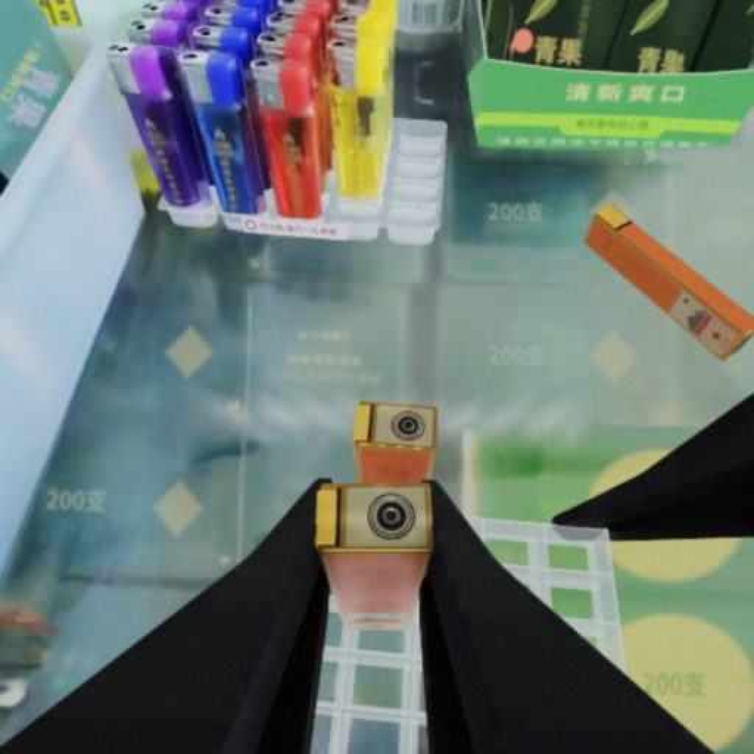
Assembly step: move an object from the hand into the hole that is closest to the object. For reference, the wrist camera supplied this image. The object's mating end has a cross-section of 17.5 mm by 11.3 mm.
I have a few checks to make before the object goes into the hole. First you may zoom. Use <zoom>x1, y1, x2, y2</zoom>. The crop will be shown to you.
<zoom>300, 460, 510, 670</zoom>
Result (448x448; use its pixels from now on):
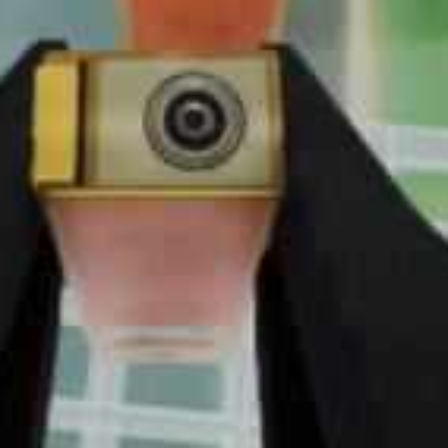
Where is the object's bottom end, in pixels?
(163, 316)
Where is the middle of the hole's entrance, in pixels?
(176, 356)
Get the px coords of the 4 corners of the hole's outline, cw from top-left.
(112, 299), (247, 312), (242, 415), (101, 402)
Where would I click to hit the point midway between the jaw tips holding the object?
(163, 93)
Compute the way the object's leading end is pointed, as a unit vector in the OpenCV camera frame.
[0.00, 0.51, 0.86]
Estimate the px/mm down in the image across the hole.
7.9
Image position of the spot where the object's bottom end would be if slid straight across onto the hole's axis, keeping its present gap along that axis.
(177, 336)
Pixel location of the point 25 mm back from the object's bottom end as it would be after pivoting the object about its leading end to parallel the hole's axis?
(165, 265)
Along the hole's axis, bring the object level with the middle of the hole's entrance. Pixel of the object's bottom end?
(163, 336)
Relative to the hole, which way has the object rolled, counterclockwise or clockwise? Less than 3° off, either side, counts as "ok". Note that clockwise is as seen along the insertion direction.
counterclockwise
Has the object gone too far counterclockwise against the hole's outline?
Yes
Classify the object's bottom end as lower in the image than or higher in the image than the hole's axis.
higher
